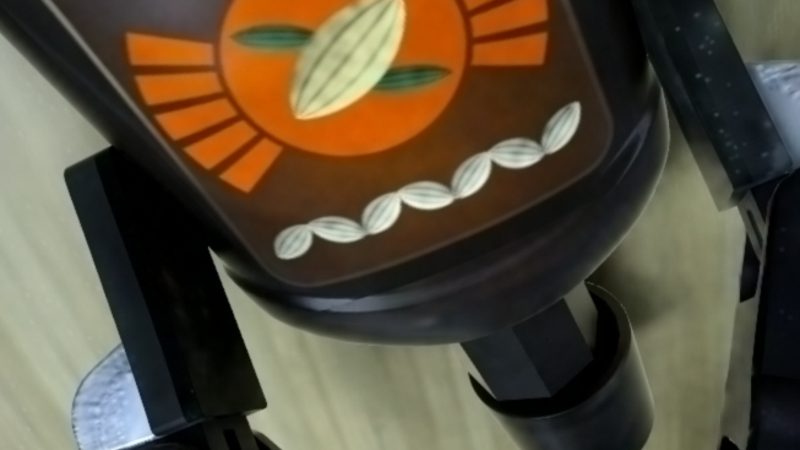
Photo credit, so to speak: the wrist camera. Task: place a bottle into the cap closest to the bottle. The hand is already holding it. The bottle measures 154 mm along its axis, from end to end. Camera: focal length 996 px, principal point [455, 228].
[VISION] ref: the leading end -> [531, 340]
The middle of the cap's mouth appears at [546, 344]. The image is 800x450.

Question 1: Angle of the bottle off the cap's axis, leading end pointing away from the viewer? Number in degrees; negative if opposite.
2

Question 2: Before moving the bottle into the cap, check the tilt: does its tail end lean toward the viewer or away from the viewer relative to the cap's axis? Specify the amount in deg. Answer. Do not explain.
Toward, 2°

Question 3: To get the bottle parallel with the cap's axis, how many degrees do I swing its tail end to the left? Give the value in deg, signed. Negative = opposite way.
-1

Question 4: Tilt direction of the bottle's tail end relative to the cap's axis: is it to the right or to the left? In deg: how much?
Left, 1°

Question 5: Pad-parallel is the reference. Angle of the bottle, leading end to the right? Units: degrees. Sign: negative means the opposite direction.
1

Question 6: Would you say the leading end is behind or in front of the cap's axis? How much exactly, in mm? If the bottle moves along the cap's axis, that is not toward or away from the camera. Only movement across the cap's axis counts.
0 mm

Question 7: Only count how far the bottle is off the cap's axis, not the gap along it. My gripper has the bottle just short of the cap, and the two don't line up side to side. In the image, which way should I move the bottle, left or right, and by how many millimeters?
Right, 2 mm

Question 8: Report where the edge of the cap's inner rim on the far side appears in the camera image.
[521, 296]

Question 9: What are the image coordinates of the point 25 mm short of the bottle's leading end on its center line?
[483, 256]

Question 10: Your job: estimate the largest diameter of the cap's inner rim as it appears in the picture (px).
149 px

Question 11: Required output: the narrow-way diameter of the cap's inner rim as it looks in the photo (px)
113 px

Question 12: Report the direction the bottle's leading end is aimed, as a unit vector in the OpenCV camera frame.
[0.37, 0.63, 0.68]

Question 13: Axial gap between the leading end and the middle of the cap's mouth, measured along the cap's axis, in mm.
3 mm

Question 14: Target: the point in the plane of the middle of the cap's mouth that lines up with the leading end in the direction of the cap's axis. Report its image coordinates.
[536, 351]

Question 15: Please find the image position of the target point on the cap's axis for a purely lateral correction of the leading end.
[541, 334]
